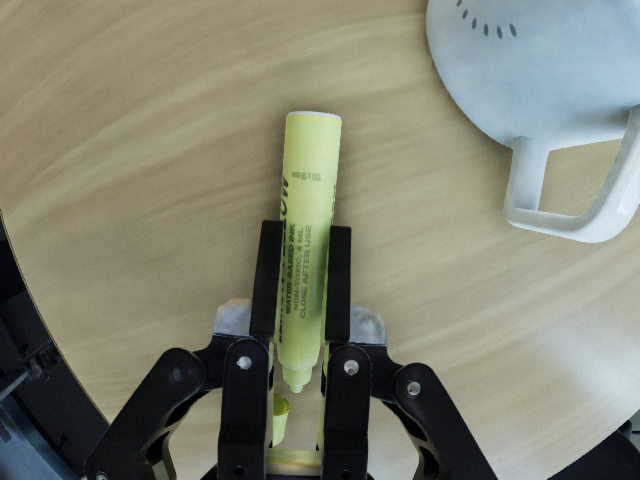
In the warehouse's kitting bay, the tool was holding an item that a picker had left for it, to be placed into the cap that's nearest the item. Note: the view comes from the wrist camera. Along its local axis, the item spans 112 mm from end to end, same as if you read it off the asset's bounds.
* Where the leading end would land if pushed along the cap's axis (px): (290, 409)
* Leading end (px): (295, 392)
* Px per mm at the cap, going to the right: 2.2
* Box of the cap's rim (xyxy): [259, 394, 286, 413]
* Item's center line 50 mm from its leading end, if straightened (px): (326, 292)

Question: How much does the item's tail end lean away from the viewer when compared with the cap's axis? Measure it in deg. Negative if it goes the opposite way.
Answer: -2.7

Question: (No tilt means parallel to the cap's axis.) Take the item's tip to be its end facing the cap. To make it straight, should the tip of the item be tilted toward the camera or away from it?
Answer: The tip should be tilted 2.7° toward the camera.

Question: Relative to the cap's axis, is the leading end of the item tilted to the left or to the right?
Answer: Right

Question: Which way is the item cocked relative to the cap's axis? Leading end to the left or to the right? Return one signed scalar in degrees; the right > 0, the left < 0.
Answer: 10.5
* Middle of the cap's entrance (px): (272, 403)
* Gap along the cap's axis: 11.2 mm
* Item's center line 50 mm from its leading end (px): (301, 290)
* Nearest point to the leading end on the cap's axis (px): (277, 386)
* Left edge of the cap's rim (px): (259, 399)
